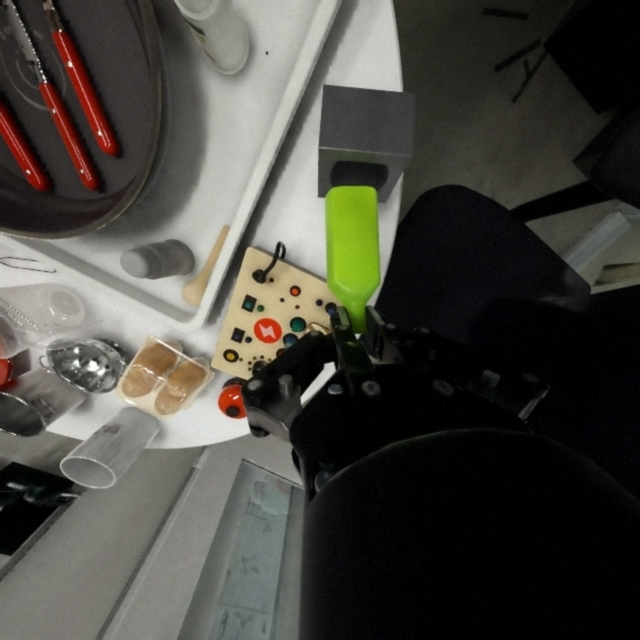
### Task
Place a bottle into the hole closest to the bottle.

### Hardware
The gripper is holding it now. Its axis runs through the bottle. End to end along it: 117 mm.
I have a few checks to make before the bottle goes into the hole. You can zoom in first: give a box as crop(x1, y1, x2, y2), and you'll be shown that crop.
crop(170, 100, 470, 400)
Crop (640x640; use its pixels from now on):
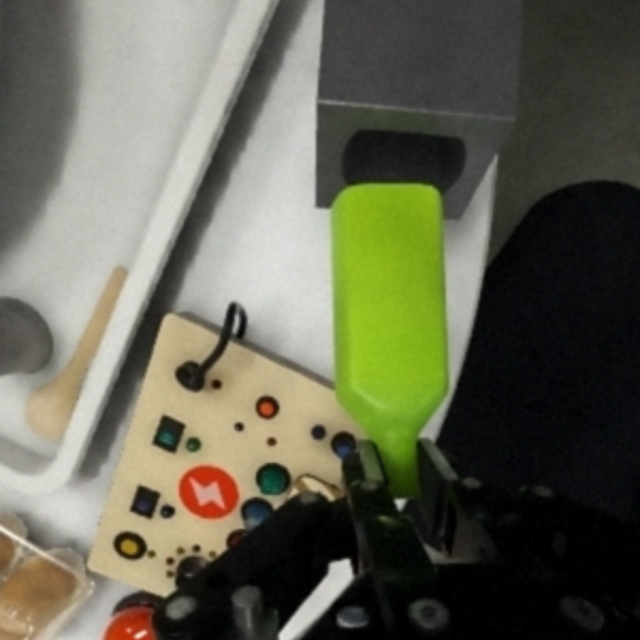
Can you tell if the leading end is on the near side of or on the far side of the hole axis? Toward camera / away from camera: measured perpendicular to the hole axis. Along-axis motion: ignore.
far side
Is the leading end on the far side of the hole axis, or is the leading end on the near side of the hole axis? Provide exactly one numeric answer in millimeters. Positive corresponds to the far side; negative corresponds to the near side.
+2.5
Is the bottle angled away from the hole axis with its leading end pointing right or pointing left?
left
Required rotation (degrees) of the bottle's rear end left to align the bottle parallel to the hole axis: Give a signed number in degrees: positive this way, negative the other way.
+5.7
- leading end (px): [384, 210]
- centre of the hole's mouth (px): [401, 166]
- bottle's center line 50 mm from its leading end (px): [388, 329]
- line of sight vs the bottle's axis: 54.4°
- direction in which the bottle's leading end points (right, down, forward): [-0.02, -1.00, 0.08]
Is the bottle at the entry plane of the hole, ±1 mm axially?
no
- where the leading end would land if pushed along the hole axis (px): [387, 171]
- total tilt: 5.8°
